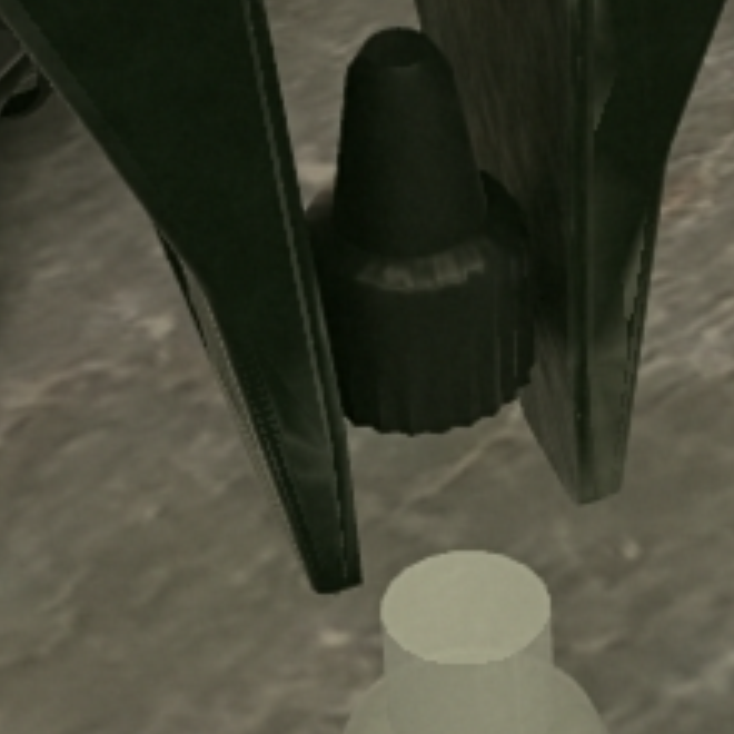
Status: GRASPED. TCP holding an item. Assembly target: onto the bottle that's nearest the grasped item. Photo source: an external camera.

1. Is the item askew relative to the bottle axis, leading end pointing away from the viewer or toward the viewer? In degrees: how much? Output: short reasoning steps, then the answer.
If it were straight, the item would be seen about 50° from end-on
It's seen about 51° from end-on
Its top leans 51 - 50 = 1° away from the viewer, so its leading end points toward the viewer
Answer: 1 degree toward
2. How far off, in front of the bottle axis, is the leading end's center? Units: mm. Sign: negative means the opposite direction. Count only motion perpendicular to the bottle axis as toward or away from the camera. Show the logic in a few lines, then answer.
Leading end at [420, 363], bottle at [465, 607]
Gap along the axis ≈ 22.5 mm
Pushed straight on, it lands at [435, 615]
Its miss has a component of 6.0 px toward the viewer
Scale that way ≈ 9.84 px/mm
Offset = 6.0 / 9.84 = 0.6 mm
Answer: +0.6
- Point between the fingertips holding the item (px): [394, 426]
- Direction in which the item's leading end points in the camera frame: [0.07, 0.77, 0.63]
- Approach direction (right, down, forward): [0.07, 0.76, 0.64]
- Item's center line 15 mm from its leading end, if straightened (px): [409, 182]
